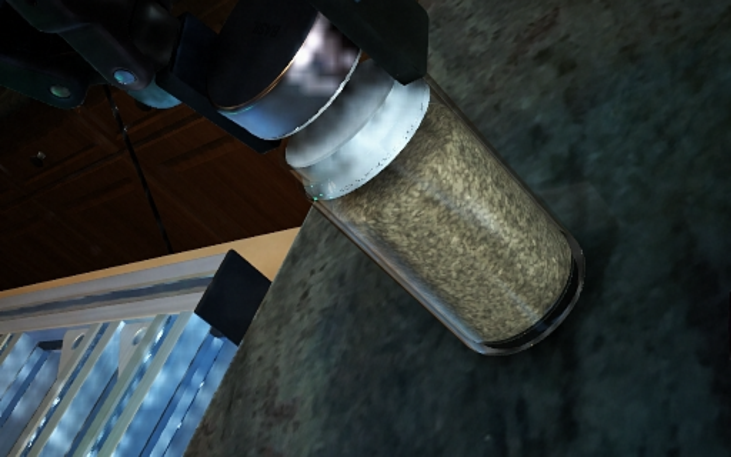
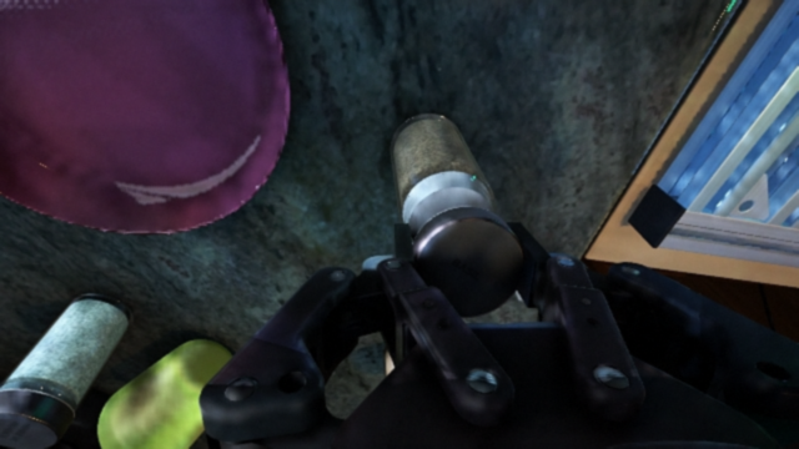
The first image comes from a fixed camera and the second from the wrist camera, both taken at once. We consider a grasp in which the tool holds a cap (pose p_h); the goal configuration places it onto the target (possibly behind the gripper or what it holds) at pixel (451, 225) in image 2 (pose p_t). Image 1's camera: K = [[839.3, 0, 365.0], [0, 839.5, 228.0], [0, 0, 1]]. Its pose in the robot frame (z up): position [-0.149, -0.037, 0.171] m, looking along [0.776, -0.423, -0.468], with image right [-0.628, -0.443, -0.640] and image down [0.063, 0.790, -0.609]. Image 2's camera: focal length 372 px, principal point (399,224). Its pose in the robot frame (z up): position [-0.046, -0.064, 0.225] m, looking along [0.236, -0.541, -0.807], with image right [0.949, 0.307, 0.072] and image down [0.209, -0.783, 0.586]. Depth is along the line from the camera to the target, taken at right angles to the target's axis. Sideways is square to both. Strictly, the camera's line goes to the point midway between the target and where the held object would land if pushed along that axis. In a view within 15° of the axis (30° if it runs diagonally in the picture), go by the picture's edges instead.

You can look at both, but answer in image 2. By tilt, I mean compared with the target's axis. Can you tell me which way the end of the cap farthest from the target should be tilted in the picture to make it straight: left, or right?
Left
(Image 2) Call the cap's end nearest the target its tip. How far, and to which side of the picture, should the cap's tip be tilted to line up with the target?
5° to the right
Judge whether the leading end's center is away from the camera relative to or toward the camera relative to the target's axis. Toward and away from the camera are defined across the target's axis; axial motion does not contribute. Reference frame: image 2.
Away
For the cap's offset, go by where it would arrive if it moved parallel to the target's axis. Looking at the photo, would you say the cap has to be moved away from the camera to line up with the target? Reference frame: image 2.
No
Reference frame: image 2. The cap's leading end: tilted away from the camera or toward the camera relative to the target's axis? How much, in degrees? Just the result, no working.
14° away
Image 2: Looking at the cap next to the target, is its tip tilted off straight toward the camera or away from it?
Its tip is tilted off away from the camera.
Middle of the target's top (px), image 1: (336,107)
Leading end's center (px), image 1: (305,60)
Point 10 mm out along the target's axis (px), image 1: (309,79)
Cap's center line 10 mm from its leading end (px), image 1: (275,39)
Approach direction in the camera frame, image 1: [0.64, 0.61, 0.47]
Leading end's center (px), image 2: (462,255)
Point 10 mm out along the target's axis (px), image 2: (455,239)
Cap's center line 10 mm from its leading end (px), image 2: (468,266)
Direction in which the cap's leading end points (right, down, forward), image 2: [-0.07, -0.35, 0.93]
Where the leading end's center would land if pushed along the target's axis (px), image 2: (457,239)
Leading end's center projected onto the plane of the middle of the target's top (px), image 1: (335,92)
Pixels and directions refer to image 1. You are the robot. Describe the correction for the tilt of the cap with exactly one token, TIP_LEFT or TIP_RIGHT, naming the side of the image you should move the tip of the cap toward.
TIP_LEFT
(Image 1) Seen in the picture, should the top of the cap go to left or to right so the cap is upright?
right
